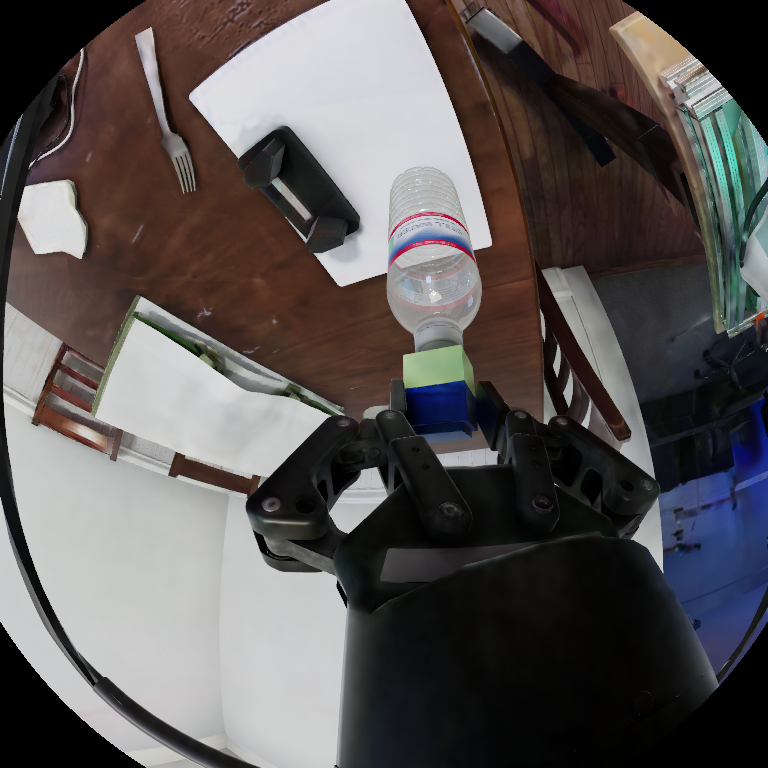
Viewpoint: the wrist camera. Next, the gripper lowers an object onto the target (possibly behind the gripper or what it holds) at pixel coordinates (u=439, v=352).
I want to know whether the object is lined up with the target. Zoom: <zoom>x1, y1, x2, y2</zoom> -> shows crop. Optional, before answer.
<zoom>350, 290, 520, 460</zoom>
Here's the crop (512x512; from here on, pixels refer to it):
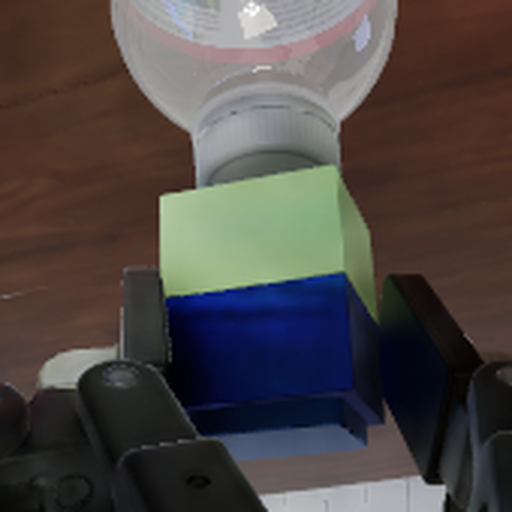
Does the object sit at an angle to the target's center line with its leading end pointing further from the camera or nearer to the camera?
nearer
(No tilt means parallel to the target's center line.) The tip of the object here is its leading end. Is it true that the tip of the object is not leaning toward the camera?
No
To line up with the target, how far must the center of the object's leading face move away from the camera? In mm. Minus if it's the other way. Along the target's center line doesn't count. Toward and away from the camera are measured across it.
-0.3
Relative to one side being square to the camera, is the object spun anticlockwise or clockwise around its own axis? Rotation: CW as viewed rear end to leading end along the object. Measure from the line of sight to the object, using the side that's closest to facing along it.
anticlockwise
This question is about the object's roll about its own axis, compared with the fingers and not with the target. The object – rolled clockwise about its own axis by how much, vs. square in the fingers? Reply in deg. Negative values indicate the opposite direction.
-25.5
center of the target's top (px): (269, 188)
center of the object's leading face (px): (270, 214)
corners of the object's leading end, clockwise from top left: (158, 195), (334, 163), (369, 232), (218, 256)
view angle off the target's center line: 56.5 degrees
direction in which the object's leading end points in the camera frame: [0.01, -0.94, 0.34]
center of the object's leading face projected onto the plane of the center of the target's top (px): (268, 189)
